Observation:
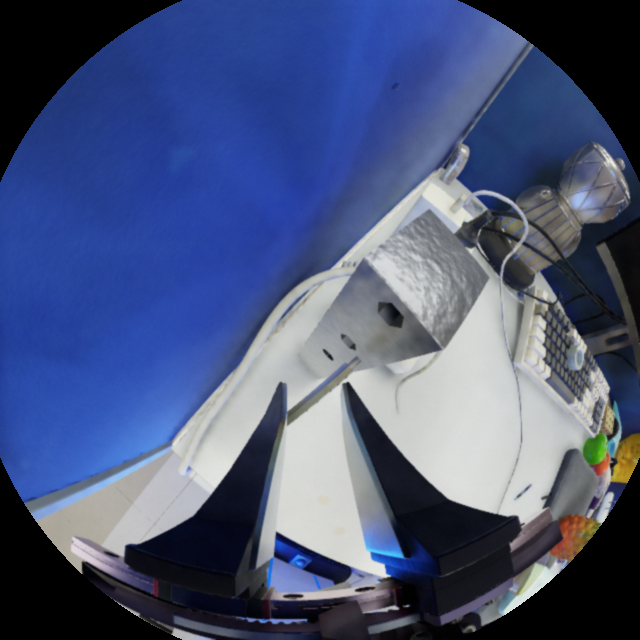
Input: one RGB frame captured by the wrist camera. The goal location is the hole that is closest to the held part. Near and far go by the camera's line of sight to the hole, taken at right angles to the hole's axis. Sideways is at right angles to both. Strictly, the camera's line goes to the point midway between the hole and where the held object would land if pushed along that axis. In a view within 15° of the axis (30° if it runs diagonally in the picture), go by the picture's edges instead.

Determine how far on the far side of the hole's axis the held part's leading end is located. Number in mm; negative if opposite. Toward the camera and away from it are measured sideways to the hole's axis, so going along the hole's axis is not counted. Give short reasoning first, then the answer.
Leading end at (359, 358), hole at (348, 342)
Gap along the axis ≈ 2.2 mm
Pushed straight in, it lands at (362, 354)
Its miss has a component of 1.6 px toward the camera
Scale that way ≈ 0.85 px/mm
Offset = 1.6 / 0.85 = 1.9 mm
Final answer: -1.9
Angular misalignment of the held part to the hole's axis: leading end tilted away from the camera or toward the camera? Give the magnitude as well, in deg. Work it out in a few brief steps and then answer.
If it were straight, the held part would be seen about 71° from end-on
It's seen about 88° from end-on
Its tail end leans 88 - 71 = 17° away from the camera, so its leading end points toward the camera
Final answer: Toward, 17°
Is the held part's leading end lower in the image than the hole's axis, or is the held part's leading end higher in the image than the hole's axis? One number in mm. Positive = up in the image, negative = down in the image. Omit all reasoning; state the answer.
-8.0
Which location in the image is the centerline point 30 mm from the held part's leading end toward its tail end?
(304, 406)
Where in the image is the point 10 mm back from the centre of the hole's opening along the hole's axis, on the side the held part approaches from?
(331, 358)
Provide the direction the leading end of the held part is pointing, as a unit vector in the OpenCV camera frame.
[0.74, -0.67, 0.01]
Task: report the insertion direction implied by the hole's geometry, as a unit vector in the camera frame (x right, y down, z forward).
[0.72, -0.61, 0.32]
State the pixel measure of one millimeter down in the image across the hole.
2.4
